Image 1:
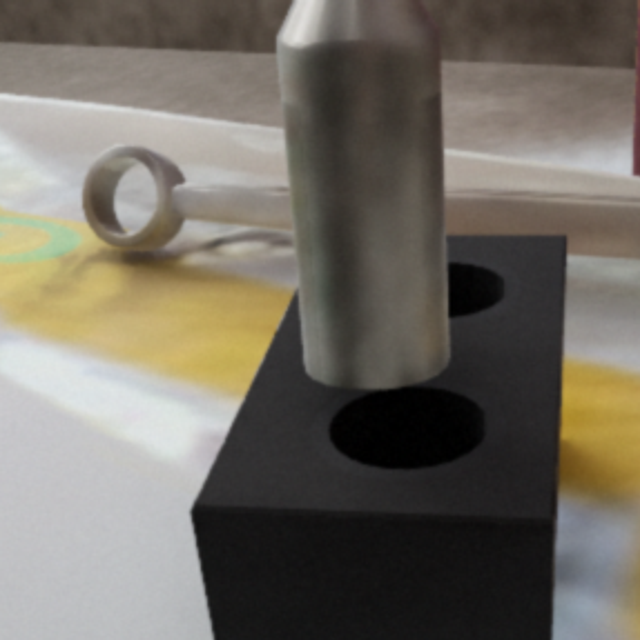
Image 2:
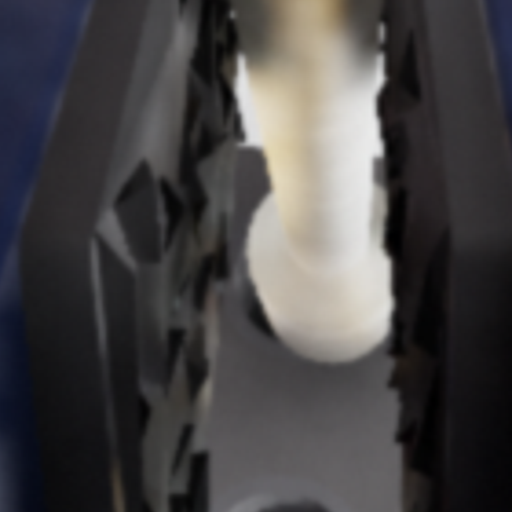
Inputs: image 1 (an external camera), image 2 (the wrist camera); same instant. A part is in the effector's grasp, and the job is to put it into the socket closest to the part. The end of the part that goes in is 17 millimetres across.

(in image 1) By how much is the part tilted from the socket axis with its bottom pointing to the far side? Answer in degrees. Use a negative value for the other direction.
-8

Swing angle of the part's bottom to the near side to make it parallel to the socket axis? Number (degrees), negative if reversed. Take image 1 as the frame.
-8

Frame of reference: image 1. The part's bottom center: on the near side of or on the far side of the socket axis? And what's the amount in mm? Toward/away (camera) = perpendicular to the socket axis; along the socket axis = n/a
Far side, 4.6 mm
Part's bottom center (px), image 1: (377,364)
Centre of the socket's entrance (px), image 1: (408,425)
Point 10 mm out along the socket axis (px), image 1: (404,349)
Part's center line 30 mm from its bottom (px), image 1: (364,96)
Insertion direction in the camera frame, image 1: [0.06, 0.83, 0.56]
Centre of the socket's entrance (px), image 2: (306,275)
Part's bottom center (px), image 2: (332,295)
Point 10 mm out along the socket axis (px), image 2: (303,253)
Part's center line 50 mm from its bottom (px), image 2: (320,223)
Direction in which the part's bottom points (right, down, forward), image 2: [-0.04, 0.25, 0.97]
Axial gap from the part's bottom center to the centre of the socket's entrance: 5.8 mm
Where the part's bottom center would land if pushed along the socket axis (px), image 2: (333,307)
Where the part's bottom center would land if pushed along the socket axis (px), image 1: (380,407)

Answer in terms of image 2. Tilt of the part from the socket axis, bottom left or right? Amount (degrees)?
Right, 1 degree
